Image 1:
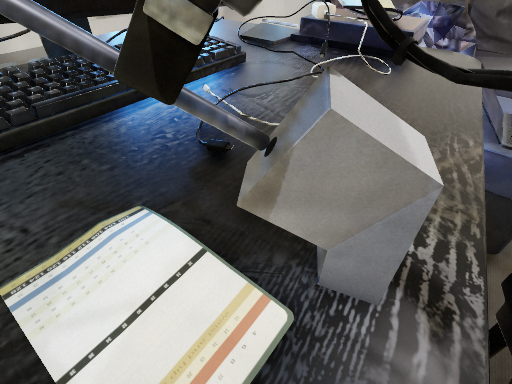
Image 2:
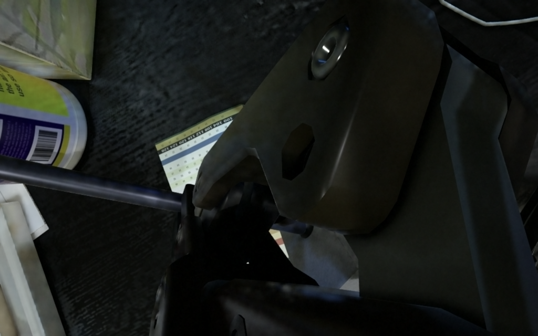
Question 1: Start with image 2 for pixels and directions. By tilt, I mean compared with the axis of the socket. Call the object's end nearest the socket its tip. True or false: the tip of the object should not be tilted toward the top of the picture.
True
